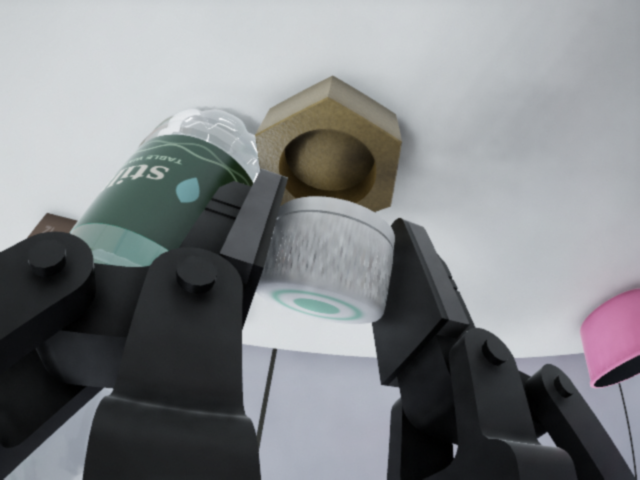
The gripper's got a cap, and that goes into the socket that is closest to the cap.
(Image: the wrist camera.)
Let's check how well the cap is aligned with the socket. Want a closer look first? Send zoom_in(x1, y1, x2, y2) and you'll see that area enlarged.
zoom_in(180, 80, 530, 430)
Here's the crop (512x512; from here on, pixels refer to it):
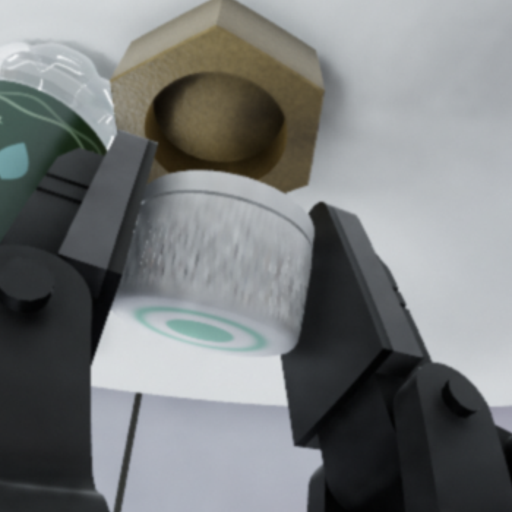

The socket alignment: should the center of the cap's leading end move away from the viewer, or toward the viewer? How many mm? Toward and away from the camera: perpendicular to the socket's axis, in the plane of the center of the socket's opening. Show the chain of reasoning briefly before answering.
Leading end at (225, 221), socket at (215, 135)
Gap along the axis ≈ 37.6 mm
Pushed straight in, it lands at (237, 105)
Its miss has a component of 32.6 px toward the viewer
Scale that way ≈ 3.53 px/mm
Offset = 32.6 / 3.53 = 9.2 mm
=> away, 9.2 mm

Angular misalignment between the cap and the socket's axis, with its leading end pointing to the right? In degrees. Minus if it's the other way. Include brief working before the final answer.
Leading end at (225, 221)
10 mm back along its center line: (213, 274)
If it were straight, that would be at (221, 266)
The difference has a component of 6.5 px to the left
At about 6.34 px/mm, that's 6.5 / 6.34 = 1.0 mm
Its rear end leans asin(1.0 / 10) = 6° that way, so its leading end points to the right
=> +6

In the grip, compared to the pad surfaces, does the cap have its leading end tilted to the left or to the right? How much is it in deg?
right, 1°

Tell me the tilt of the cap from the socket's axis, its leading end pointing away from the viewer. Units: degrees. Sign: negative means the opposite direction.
-17
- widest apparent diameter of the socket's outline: 143 px
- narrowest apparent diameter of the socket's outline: 116 px
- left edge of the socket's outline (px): (144, 127)
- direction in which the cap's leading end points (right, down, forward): [0.22, -0.87, 0.43]
